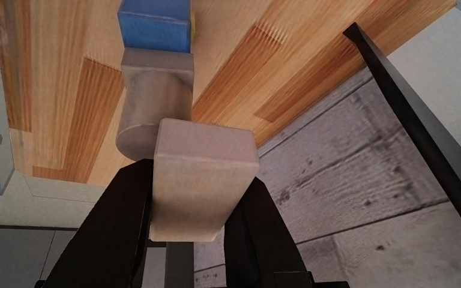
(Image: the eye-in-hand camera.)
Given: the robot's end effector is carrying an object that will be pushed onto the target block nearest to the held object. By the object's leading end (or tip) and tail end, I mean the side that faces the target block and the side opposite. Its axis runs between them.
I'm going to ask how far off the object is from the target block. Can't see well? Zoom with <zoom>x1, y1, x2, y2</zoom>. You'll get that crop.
<zoom>60, 70, 270, 280</zoom>
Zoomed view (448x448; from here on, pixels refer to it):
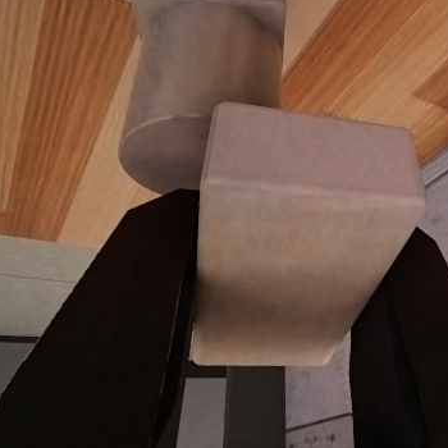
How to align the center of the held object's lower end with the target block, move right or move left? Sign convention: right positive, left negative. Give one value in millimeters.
-15.5
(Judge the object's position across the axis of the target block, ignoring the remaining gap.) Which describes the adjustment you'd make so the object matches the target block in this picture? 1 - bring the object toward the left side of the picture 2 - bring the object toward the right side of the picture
1
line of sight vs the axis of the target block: 57 deg
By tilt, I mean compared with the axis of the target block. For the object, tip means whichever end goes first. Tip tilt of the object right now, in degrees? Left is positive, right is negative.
-3°
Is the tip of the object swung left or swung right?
It's swung right.
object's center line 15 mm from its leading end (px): (284,302)
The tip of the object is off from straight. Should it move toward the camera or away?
toward
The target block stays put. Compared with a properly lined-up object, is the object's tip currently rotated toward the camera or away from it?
The tip is rotated 7° away from the camera.
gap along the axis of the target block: 10.7 mm
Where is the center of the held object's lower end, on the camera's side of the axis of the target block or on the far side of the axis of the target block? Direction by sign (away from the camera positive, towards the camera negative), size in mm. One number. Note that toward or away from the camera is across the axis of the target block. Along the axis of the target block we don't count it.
4.0
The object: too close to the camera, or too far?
Too far
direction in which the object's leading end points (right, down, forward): [-0.08, -0.75, 0.66]
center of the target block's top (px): (204,165)
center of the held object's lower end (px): (286,227)
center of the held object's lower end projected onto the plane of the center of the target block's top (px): (286,179)
